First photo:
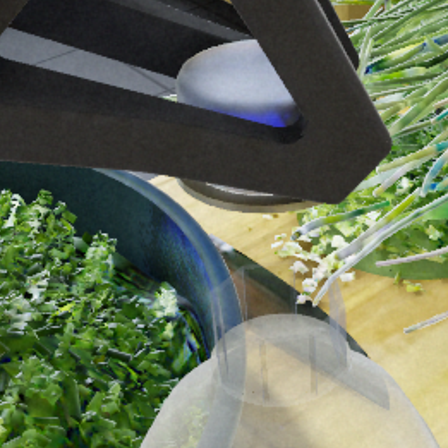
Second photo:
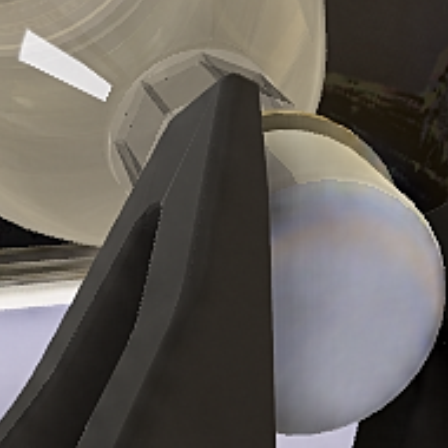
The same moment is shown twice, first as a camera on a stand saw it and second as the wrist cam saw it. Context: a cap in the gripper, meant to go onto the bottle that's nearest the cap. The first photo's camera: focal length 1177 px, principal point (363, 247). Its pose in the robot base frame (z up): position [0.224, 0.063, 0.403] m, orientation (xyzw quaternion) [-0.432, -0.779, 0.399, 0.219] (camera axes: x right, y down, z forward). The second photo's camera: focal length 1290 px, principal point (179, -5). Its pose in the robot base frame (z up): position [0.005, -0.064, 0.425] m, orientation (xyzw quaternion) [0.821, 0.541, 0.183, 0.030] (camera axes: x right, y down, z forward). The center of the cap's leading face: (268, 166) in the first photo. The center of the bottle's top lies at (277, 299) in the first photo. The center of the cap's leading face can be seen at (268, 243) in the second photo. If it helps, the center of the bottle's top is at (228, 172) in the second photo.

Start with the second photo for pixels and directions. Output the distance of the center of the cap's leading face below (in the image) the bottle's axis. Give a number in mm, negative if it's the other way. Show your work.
Leading end at (268, 243), bottle at (228, 172)
Gap along the axis ≈ 26.5 mm
Pushed straight on, it lands at (203, 160)
Its miss has a component of 14.4 px toward the top of the picture
Scale that way ≈ 6.82 px/mm
Offset = 14.4 / 6.82 = 2.1 mm
=> -2.1
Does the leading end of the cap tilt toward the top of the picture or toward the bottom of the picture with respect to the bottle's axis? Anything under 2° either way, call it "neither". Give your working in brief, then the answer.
Leading end at (268, 243)
10 mm back along its center line: (294, 279)
If it were straight, that would be at (298, 282)
The difference has a component of 3.8 px toward the top of the picture
At about 8.29 px/mm, that's 3.8 / 8.29 = 0.5 mm
Its rear end leans asin(0.5 / 10) = 3° that way, so its leading end points toward the bottom of the picture
=> Down
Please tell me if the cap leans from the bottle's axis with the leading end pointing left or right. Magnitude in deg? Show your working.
Leading end at (268, 243)
10 mm back along its center line: (294, 279)
If it were straight, that would be at (298, 282)
The difference has a component of 3.9 px left
At about 8.64 px/mm, that's 3.9 / 8.64 = 0.5 mm
Its rear end leans asin(0.5 / 10) = 3° that way, so its leading end points right
=> 3° right
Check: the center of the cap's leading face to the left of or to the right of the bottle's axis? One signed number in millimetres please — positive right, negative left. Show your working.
Leading end at (268, 243), bottle at (228, 172)
Gap along the axis ≈ 26.5 mm
Pushed straight on, it lands at (203, 160)
Its miss has a component of 25.0 px left
Scale that way ≈ 7.03 px/mm
Offset = 25.0 / 7.03 = 3.6 mm
=> -3.6
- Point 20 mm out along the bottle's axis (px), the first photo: (271, 210)
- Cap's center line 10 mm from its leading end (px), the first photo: (266, 114)
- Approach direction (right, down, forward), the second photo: [-0.27, -0.25, 0.93]
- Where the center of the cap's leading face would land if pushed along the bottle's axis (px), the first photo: (276, 286)
